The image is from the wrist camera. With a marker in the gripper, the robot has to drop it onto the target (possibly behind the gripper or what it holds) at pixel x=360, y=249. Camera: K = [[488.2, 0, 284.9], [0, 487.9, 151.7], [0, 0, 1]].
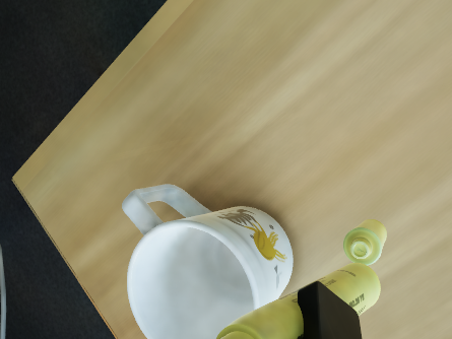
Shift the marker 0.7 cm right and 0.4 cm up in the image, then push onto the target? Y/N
No. That move goes the wrong way. Tilt the marker's rear end 5.1° right and 9.4° down in the image, pivoting on its leading end. Shift the marker 0.7 cm left and 0.4 cm up in the image. Then slide it straight on.
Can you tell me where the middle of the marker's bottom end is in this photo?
(359, 285)
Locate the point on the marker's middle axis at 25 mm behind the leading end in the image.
(337, 298)
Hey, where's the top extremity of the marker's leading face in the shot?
(360, 262)
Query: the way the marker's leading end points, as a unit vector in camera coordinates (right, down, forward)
[0.44, 0.06, 0.90]
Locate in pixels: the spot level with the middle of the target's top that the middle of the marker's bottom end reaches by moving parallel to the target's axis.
(375, 258)
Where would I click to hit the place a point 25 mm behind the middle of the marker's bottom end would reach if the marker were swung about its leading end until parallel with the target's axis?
(343, 310)
